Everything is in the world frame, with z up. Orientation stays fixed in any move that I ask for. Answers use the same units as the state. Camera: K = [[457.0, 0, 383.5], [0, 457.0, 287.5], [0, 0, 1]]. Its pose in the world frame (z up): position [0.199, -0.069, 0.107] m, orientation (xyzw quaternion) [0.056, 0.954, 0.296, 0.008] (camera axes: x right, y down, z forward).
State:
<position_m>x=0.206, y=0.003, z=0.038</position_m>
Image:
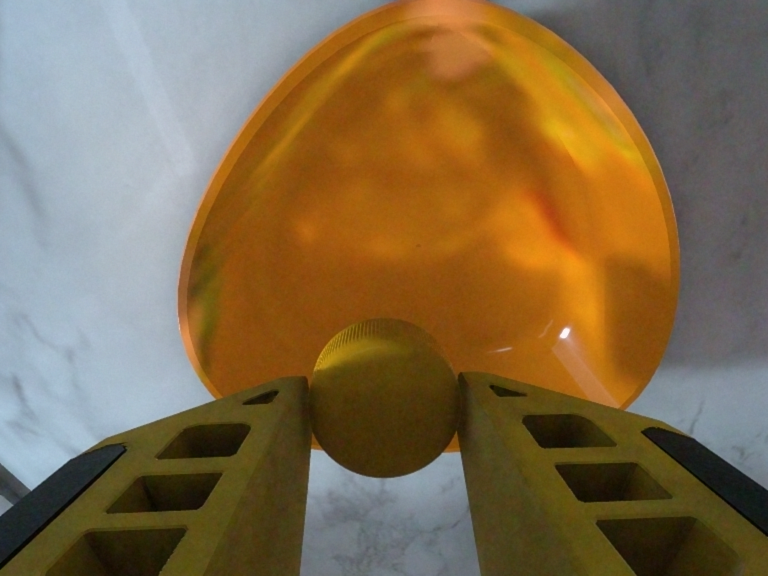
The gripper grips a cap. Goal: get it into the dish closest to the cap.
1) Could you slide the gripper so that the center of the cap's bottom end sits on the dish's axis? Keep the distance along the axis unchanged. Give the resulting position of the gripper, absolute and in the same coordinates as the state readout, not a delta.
x=0.193, y=-0.008, z=0.038
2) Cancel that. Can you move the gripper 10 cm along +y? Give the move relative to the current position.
x=0.000, y=0.100, z=0.000
